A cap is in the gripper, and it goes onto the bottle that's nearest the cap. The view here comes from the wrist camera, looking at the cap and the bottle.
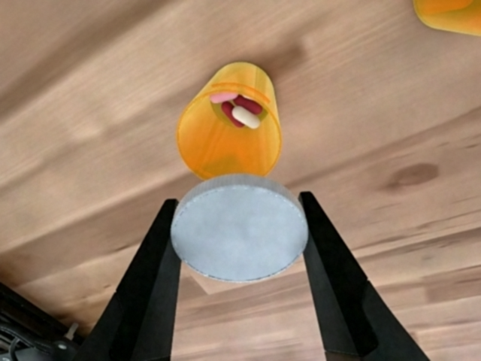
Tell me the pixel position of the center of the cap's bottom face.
(239, 227)
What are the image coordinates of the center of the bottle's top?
(228, 144)
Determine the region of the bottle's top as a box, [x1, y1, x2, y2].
[176, 89, 281, 187]
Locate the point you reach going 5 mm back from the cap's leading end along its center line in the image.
(239, 238)
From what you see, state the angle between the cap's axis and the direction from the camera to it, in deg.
44°
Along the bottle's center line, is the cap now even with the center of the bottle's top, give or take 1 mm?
no
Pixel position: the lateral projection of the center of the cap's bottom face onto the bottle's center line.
(219, 177)
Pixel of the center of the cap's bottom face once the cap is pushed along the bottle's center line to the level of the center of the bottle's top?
(244, 188)
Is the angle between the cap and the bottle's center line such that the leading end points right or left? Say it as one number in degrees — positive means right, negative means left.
-5
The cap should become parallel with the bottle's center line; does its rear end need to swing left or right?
left
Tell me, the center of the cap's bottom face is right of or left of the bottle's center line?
right
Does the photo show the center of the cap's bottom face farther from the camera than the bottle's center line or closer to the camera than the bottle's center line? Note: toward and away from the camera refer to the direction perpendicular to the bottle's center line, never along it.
farther
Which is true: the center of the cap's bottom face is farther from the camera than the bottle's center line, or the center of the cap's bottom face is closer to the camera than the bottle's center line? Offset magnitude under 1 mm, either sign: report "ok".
farther
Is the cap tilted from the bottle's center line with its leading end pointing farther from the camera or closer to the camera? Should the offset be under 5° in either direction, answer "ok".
ok
